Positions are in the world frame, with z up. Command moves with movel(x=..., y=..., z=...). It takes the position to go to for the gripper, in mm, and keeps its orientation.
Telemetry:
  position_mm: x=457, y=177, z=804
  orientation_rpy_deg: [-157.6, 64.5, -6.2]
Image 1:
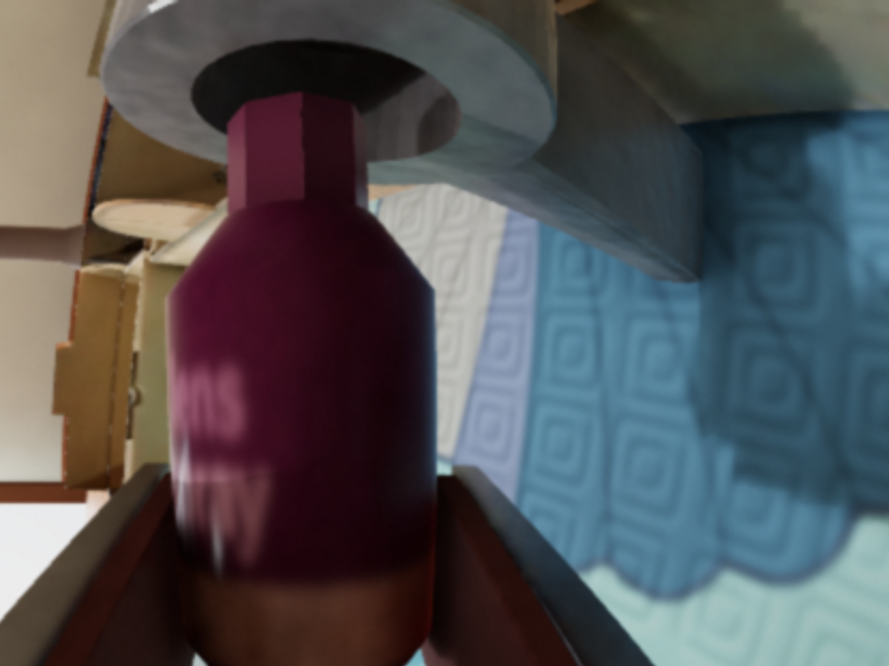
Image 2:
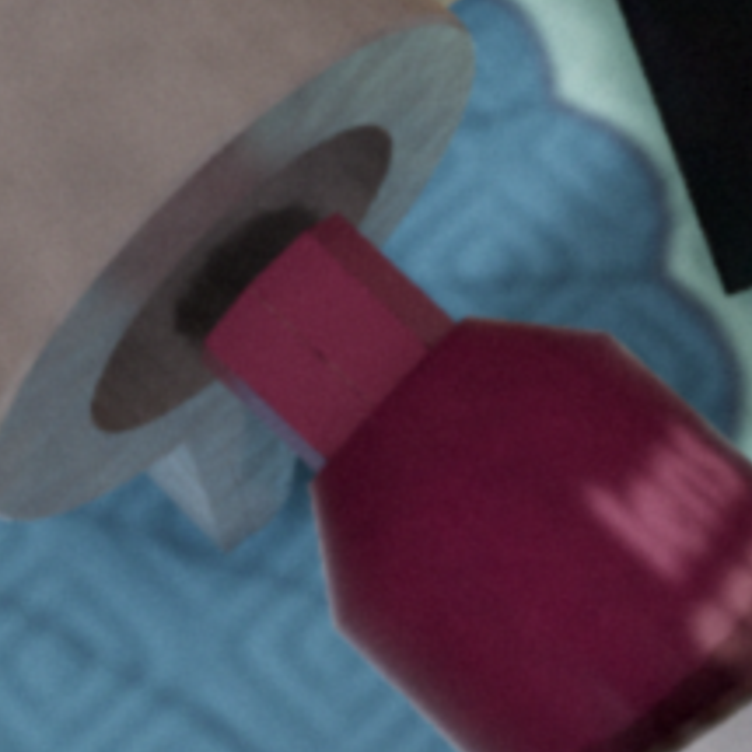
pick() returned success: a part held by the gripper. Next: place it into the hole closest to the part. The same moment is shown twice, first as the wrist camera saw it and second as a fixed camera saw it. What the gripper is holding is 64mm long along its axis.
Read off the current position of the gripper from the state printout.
x=457, y=177, z=804
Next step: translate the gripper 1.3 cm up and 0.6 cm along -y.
movel(x=457, y=171, z=817)
